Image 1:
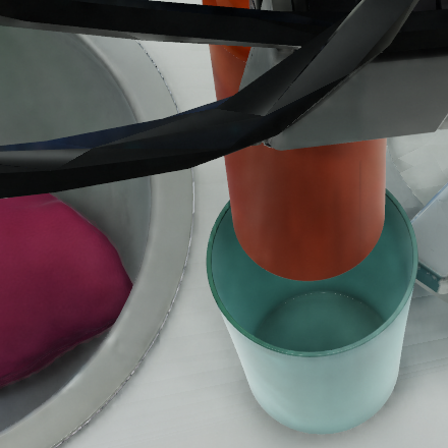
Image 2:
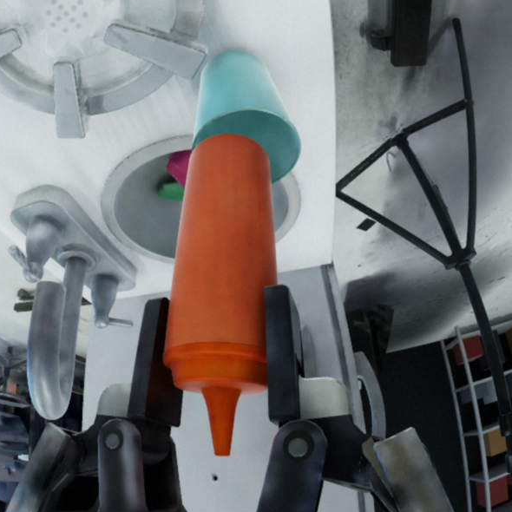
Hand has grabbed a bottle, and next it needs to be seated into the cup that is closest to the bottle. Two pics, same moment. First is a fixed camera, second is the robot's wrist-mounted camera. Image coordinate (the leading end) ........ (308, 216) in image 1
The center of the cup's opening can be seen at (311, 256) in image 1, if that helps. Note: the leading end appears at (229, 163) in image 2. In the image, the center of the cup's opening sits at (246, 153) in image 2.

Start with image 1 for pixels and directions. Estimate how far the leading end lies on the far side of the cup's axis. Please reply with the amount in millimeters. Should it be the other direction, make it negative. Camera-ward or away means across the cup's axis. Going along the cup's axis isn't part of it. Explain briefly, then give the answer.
Image 1: leading end at (308, 216), cup at (311, 256)
Image 2: leading end at (229, 163), cup at (246, 153)
Let g be the gap along the axis, d the offset away from image 1's camera, and s the offset to the right in image 1
s ≈ 0.2 mm
In image 1 it looks 8.9 mm out along the axis: 0.4 g + 0.92 d = 8.9
In image 2 it looks 3.0 mm out along the axis: 0.66 g + 0.06 d - 0.75 s = 3.0
Solving: g = 4.1 mm, d = 7.9 mm
Answer: +7.9
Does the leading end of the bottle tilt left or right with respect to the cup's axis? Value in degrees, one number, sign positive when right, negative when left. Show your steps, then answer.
Leading end at (308, 216)
20 mm back along its center line: (306, 170)
If it were straight, that would be at (305, 177)
The difference has a component of 2.0 px right
At about 4.7 px/mm, that's 2.0 / 4.7 = 0.4 mm
Its back end leans asin(0.4 / 20) = 1° that way, so its leading end points left
Answer: -1
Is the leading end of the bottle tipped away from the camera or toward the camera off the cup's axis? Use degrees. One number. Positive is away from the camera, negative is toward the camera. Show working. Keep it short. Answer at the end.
If it were straight, the bottle would be seen about 25° from end-on
It's seen about 30° from end-on
Its back end leans 30 - 25 = 5° away from the camera, so its leading end points toward the camera
Answer: -5
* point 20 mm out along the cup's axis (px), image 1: (308, 219)
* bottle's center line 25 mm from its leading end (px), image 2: (227, 208)
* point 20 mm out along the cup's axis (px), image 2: (252, 186)
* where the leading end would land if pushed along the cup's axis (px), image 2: (228, 157)
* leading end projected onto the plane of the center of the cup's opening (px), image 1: (309, 224)
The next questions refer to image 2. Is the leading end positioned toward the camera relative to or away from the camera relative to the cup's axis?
away
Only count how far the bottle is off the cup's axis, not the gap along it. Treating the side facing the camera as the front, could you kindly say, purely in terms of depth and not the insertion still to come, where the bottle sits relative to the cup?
Behind it
